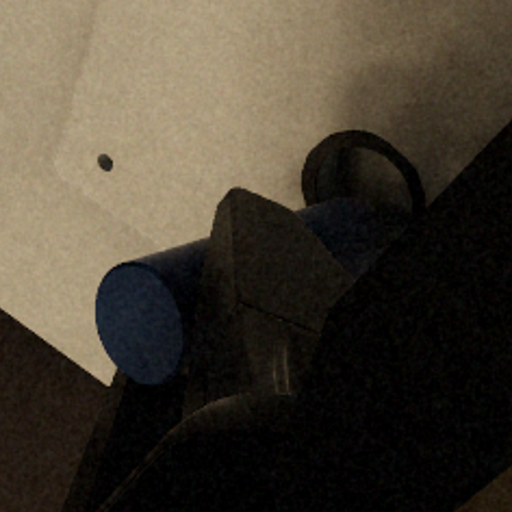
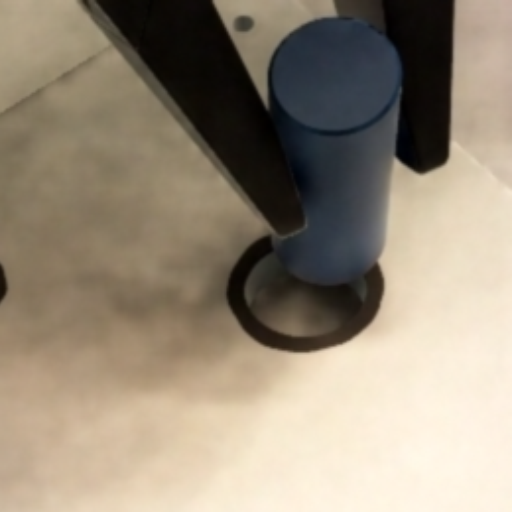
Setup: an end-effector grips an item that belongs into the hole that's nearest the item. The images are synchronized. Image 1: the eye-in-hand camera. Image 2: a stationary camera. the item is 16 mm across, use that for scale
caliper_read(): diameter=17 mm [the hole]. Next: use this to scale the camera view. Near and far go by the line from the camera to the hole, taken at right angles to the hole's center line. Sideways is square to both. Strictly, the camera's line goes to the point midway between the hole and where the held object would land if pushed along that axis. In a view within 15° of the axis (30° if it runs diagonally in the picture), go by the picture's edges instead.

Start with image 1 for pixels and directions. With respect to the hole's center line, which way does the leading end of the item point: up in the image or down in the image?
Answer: Down
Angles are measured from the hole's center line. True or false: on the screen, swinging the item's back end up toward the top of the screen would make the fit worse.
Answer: True
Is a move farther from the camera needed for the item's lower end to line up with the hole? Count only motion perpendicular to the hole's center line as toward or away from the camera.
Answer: No
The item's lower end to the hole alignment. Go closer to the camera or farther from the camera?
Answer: Closer
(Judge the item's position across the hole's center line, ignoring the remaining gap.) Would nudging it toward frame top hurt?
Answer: No
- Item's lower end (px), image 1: [349, 246]
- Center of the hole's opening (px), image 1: [362, 197]
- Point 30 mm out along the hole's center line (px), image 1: [269, 281]
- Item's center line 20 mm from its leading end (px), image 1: [274, 274]
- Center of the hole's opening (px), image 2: [305, 287]
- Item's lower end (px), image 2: [328, 233]
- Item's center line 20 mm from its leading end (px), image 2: [330, 174]
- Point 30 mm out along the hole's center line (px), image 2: [301, 151]
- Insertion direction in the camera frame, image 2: [0.17, 0.53, 0.83]
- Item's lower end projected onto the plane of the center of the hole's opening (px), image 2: [328, 252]
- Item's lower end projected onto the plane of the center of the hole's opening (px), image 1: [361, 235]
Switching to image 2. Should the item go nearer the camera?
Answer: Yes
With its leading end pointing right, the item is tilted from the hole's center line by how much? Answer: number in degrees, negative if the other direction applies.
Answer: -1
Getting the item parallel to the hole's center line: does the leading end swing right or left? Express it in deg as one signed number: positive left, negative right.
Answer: -1
